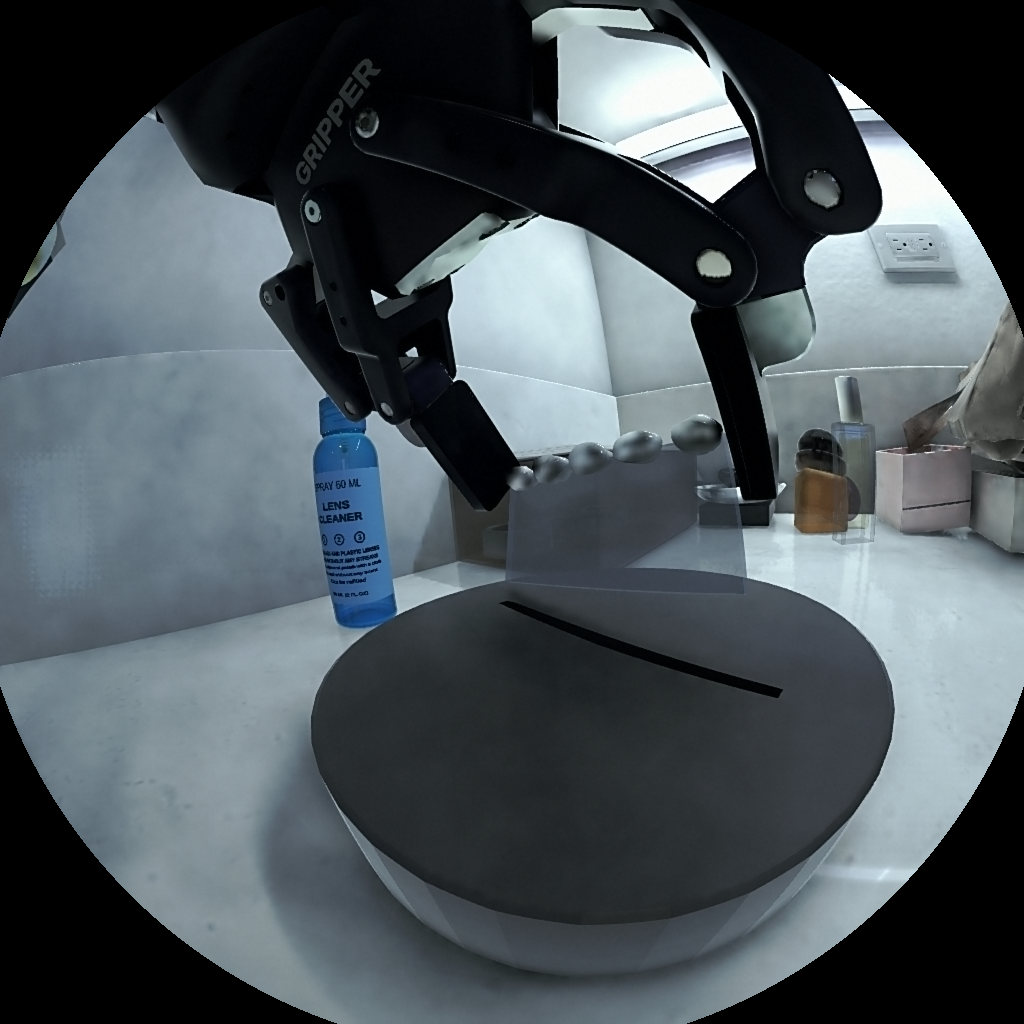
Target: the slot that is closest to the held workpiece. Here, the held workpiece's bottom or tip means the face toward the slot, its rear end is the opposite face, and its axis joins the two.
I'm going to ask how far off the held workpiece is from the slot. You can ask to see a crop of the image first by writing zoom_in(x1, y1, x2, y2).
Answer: zoom_in(420, 350, 890, 820)
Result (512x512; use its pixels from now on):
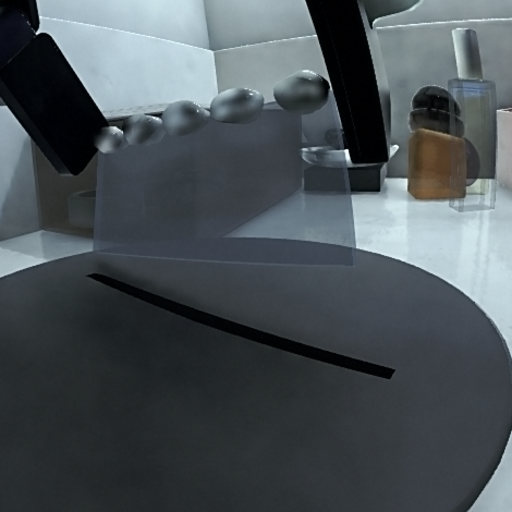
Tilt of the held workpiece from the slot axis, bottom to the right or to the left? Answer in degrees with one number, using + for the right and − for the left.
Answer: 0
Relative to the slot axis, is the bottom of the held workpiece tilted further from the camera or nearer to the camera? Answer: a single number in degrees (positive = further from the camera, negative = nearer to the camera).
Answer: -11
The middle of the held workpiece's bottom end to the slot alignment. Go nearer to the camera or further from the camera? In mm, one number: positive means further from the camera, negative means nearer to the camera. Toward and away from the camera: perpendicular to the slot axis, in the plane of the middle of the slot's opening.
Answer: -14.6
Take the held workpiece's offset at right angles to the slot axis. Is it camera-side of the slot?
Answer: No.
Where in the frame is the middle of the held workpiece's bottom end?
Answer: (191, 261)
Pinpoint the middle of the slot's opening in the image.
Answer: (200, 316)
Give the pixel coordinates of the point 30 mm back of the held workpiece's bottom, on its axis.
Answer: (183, 127)
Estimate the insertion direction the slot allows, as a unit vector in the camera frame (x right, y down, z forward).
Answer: [0.09, 0.99, 0.10]
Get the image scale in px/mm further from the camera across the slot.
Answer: 2.3
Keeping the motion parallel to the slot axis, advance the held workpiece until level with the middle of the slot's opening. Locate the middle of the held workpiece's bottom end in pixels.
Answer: (192, 288)
